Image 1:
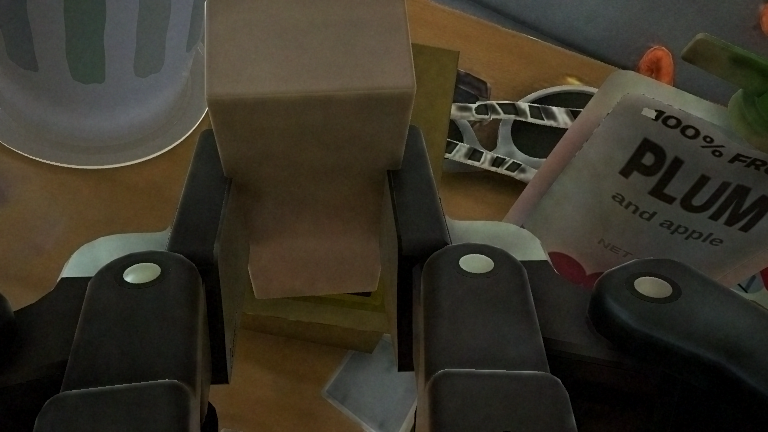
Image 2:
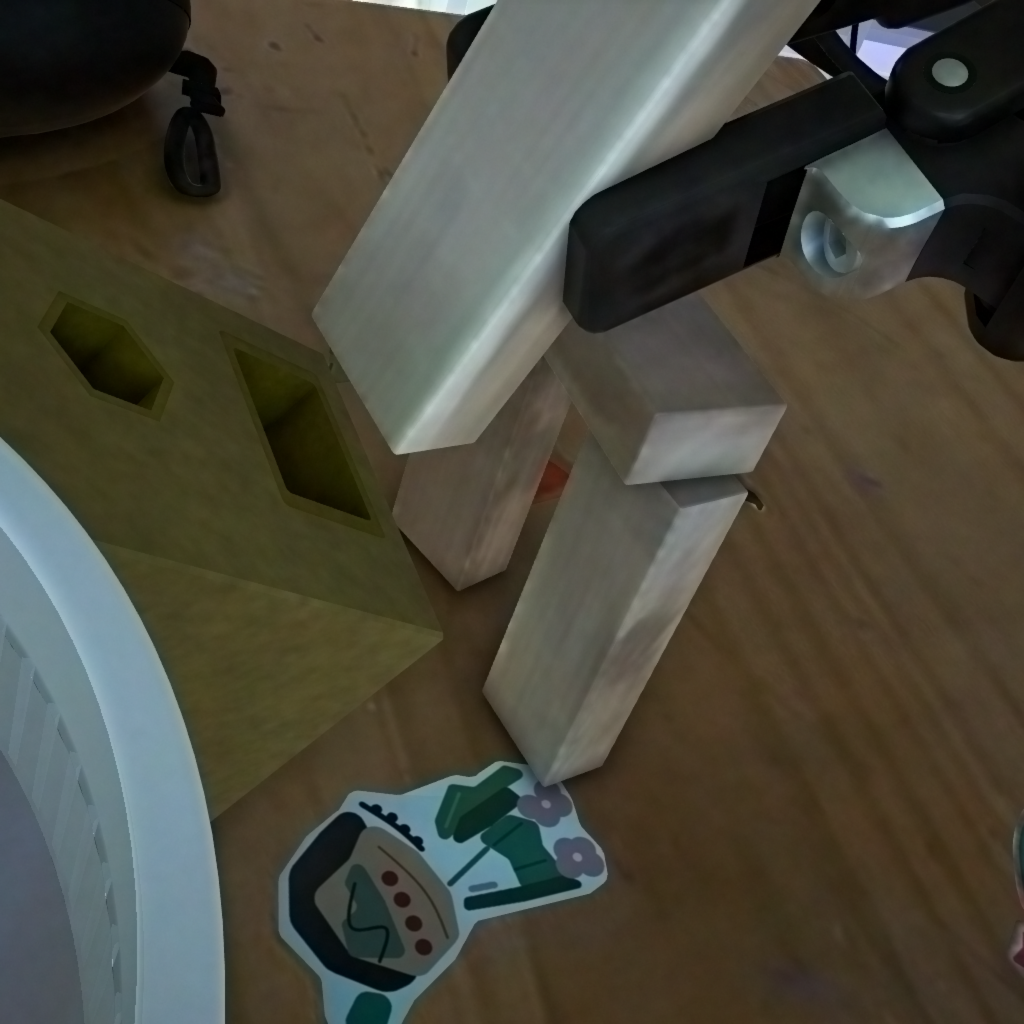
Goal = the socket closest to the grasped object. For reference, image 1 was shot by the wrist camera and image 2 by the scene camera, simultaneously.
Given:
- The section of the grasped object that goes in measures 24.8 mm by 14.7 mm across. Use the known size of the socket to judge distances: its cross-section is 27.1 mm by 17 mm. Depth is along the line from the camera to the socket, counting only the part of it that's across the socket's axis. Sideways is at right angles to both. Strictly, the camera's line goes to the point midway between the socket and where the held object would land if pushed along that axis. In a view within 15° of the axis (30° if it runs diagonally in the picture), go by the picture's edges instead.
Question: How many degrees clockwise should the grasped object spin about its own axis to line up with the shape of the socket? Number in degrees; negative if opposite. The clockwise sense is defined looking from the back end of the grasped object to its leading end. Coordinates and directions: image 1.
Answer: 12
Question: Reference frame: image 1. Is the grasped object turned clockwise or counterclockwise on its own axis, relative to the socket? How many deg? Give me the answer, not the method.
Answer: Counterclockwise, 12°
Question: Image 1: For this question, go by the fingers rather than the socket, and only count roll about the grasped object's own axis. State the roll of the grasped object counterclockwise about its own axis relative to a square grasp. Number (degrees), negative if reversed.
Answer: 2
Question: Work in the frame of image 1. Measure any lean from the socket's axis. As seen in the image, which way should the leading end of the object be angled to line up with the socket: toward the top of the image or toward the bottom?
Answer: top
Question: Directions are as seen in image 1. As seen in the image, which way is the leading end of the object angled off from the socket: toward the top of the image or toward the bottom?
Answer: bottom
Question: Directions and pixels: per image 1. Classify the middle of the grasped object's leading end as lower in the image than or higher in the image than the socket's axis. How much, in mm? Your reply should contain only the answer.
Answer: Lower, 0.5 mm
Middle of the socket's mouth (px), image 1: [328, 259]
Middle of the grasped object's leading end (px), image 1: [314, 262]
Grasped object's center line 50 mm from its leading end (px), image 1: [311, 144]
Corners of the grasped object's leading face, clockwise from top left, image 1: [253, 233], [371, 226], [377, 292], [255, 300]
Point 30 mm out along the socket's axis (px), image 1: [331, 260]
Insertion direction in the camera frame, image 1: [-0.09, 0.05, 0.99]
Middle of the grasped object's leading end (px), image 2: [392, 380]
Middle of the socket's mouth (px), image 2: [302, 433]
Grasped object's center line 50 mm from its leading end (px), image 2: [588, 92]
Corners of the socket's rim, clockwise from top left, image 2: [231, 346], [314, 383], [372, 521], [287, 492]
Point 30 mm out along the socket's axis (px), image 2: [452, 296]
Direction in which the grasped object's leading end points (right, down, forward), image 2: [-0.50, 0.58, 0.64]
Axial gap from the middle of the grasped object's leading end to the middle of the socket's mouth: 16.1 mm
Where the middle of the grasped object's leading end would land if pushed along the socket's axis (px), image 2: [312, 451]
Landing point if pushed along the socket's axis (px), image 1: [314, 261]
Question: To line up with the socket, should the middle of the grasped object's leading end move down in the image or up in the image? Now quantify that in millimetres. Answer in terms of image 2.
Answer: Up, 2.8 mm
